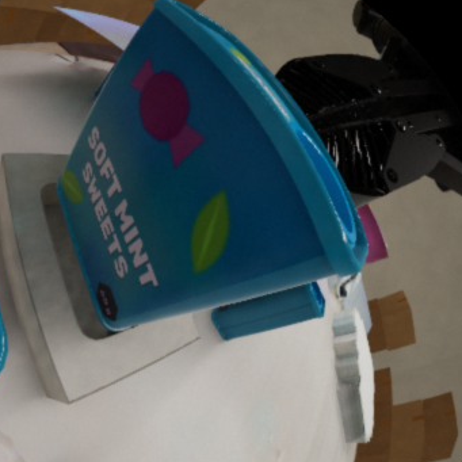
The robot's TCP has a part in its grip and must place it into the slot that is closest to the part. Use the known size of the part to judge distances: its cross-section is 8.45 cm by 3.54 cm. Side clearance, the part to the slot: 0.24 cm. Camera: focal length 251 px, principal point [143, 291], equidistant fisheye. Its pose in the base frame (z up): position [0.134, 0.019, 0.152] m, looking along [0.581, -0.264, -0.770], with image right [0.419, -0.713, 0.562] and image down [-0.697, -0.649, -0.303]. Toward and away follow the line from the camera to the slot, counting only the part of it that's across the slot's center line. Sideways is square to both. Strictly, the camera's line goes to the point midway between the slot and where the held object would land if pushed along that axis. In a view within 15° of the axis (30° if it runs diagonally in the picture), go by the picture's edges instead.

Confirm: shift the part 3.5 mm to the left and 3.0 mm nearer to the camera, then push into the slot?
No. Tilt the part's top 8° further from the camera, pivoting on its leading end. Then make that move, and guide it straight in.
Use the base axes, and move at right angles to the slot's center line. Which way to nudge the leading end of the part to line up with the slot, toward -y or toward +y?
+y
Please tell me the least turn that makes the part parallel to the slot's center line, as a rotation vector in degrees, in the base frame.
[1, 8, 0]
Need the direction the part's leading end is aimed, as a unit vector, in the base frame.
[0.13, -0.02, -0.99]
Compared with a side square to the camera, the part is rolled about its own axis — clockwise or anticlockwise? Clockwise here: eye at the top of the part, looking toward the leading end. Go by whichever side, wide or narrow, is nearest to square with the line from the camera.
clockwise
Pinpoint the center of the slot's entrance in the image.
[91, 250]
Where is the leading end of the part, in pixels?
[107, 243]
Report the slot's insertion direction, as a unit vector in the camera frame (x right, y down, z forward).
[-0.56, 0.30, 0.77]
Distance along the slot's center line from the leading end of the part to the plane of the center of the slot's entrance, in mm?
9.2 mm
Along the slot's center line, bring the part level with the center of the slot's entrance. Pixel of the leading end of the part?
[99, 251]
